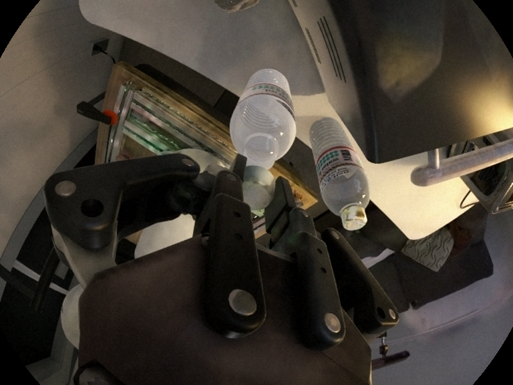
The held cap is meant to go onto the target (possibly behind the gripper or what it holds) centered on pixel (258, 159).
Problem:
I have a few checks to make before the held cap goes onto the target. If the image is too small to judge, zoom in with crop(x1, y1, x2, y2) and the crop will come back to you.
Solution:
crop(230, 120, 330, 220)
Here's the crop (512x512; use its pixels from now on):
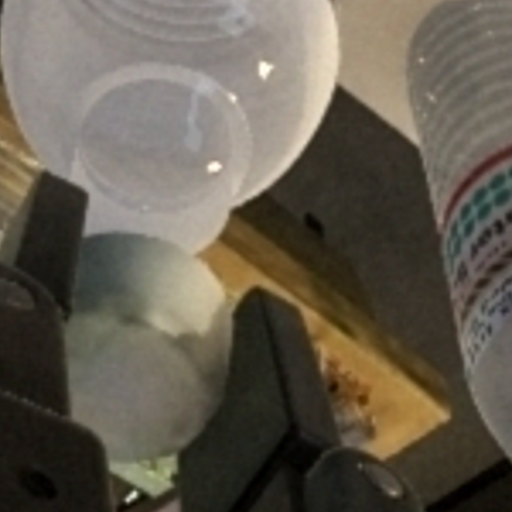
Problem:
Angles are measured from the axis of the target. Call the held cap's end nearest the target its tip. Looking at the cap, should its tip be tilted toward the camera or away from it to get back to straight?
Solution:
toward
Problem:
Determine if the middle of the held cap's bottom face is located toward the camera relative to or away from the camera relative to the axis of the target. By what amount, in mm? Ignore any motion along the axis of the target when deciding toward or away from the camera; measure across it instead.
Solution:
away, 1.6 mm
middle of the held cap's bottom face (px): (129, 319)
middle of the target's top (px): (148, 200)
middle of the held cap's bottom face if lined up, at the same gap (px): (134, 311)
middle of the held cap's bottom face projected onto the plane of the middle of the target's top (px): (143, 208)
